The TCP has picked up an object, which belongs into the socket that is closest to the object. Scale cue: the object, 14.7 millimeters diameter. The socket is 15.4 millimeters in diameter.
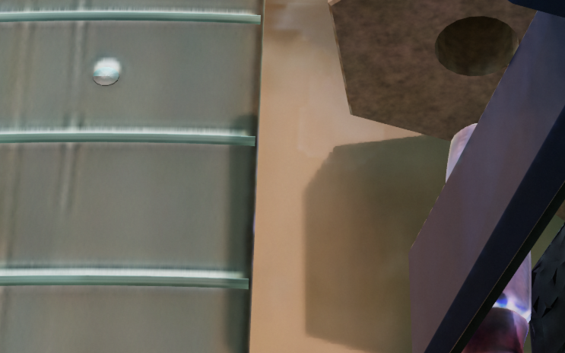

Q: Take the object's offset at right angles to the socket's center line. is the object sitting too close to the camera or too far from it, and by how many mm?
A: too far from the camera, 5 mm

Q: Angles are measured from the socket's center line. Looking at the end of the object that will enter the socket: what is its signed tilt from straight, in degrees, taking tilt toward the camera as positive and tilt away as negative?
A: 8°

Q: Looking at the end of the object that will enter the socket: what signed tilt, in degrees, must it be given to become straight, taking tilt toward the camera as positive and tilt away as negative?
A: -8°

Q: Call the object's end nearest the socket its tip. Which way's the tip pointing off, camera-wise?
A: Toward the camera.

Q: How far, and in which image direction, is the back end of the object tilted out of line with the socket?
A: 2° to the left

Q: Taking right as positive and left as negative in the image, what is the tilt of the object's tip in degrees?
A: 2°
